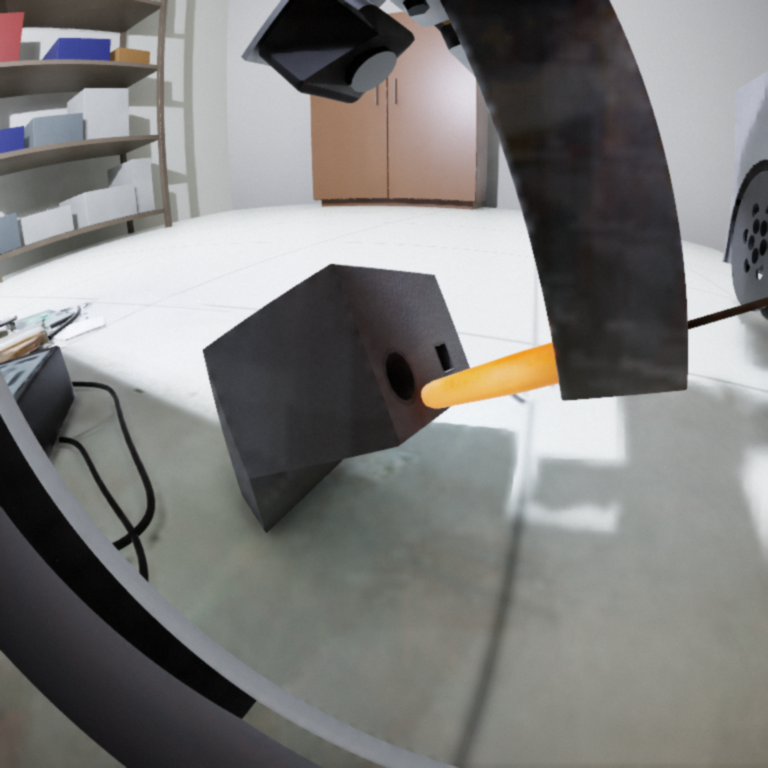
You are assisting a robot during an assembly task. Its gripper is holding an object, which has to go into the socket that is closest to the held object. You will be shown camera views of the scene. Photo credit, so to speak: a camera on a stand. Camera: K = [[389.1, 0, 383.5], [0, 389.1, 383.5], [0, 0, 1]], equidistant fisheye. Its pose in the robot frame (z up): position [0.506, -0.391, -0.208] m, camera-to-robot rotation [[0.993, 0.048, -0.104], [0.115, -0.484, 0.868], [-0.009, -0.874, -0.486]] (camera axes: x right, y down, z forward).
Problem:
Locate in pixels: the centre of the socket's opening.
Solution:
(400, 376)
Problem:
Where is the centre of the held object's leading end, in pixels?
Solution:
(426, 396)
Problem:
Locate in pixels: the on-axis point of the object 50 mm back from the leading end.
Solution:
(629, 341)
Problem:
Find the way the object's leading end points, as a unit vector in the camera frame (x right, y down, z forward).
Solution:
[-0.78, 0.24, 0.58]
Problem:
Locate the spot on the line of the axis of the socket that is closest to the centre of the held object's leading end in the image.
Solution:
(406, 374)
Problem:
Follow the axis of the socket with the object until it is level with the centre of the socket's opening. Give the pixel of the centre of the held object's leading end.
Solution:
(421, 398)
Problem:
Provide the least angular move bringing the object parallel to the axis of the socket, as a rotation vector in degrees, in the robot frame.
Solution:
[-2, 0, 4]
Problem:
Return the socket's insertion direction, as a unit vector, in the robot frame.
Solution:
[-0.84, 0.23, -0.50]
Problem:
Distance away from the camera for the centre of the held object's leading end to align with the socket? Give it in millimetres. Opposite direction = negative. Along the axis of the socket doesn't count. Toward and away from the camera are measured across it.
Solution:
-6.6
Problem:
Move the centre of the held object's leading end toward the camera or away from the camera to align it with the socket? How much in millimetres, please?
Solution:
Toward, 6.6 mm
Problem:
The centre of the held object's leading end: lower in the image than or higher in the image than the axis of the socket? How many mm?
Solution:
Lower, 6.8 mm
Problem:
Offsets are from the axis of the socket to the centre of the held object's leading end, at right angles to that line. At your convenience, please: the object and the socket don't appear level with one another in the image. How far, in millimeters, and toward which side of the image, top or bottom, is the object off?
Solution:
Toward the bottom, 6.8 mm
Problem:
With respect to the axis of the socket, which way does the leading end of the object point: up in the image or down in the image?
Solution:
Up
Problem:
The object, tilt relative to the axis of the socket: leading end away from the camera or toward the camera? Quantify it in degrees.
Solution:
Away, 3.7 deg
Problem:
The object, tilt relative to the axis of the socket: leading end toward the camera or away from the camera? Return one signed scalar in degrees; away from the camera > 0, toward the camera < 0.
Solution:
3.7
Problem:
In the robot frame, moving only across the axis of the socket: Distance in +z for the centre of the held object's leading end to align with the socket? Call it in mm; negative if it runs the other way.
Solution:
7.5
